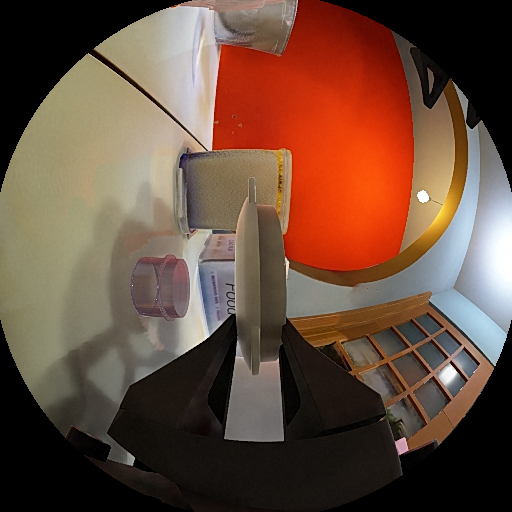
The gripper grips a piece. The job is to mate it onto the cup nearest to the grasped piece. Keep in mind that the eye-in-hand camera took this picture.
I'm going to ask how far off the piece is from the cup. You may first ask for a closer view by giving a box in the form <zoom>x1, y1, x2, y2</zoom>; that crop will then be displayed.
<zoom>130, 180, 310, 360</zoom>
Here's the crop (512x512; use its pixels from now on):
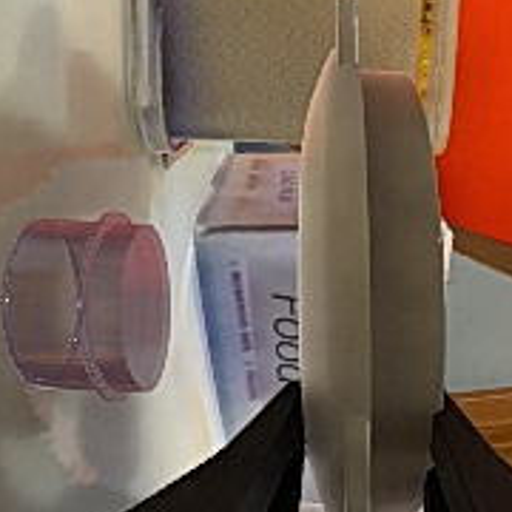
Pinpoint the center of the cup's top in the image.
[149, 307]
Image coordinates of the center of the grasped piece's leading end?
[310, 295]
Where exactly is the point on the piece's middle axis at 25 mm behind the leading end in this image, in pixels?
[397, 293]
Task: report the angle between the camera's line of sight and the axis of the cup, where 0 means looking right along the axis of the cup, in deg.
73°
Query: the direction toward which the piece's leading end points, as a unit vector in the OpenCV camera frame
[-1.00, 0.01, -0.05]
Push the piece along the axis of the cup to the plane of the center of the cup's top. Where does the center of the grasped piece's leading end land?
[177, 294]
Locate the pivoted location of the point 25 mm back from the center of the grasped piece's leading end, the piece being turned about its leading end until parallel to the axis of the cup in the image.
[396, 293]
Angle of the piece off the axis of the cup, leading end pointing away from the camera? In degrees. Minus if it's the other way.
+3
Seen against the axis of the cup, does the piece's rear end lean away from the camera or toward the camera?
toward
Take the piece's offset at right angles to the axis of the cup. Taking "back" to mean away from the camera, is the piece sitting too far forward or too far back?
too far back
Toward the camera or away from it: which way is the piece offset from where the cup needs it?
Away
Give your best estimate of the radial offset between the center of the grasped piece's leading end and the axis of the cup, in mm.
27 mm
